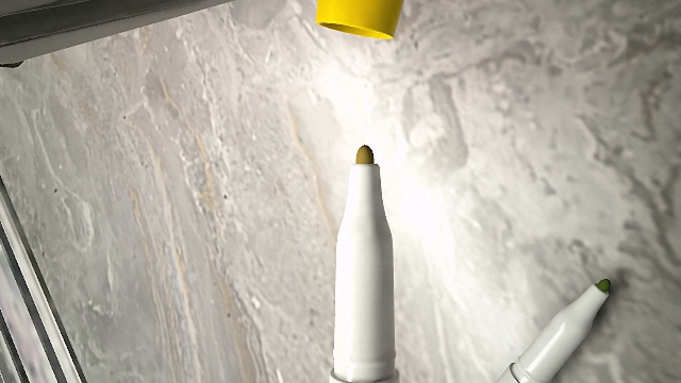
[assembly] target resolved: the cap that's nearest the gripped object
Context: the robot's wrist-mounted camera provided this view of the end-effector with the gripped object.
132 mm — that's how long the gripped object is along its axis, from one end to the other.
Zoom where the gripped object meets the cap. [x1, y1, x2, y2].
[190, 0, 570, 380]
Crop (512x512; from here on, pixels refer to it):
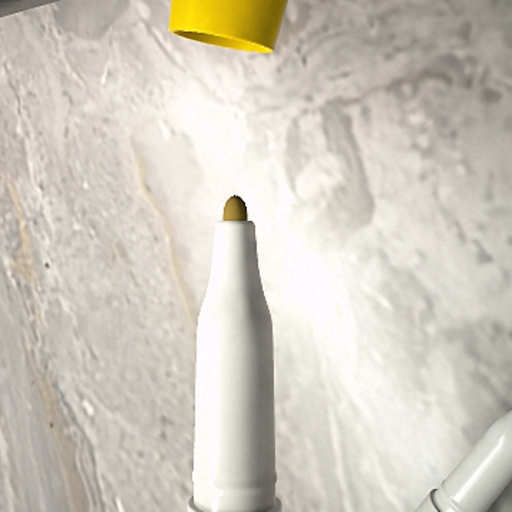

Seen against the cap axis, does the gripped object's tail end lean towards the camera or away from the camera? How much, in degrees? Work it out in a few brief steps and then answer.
If it were straight, the gripped object would be seen about 94° from end-on
It's seen about 89° from end-on
Its tail end leans 94 - 89 = 5° towards the camera, so its leading end points away from the camera
Final answer: Towards, 5 degrees

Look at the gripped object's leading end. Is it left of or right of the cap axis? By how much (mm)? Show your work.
Leading end at [235, 194], cap at [221, 41]
Gap along the axis ≈ 14.9 mm
Pushed straight in, it lands at [264, 50]
Its miss has a component of 43.7 px right
Scale that way ≈ 9.92 px/mm
Offset = 43.7 / 9.92 = 4.4 mm
Final answer: Right, 4.4 mm

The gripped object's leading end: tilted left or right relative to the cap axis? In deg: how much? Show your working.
Leading end at [235, 194]
30 mm back along its center line: [234, 480]
If it were straight, that would be at [181, 466]
The difference has a component of 53.6 px right
At about 9.35 px/mm, that's 53.6 / 9.35 = 5.7 mm
Its tail end leans asin(5.7 / 30) = 11° that way, so its leading end points left
Final answer: Left, 11 degrees

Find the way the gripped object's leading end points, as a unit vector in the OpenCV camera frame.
[0.00, -1.00, -0.06]
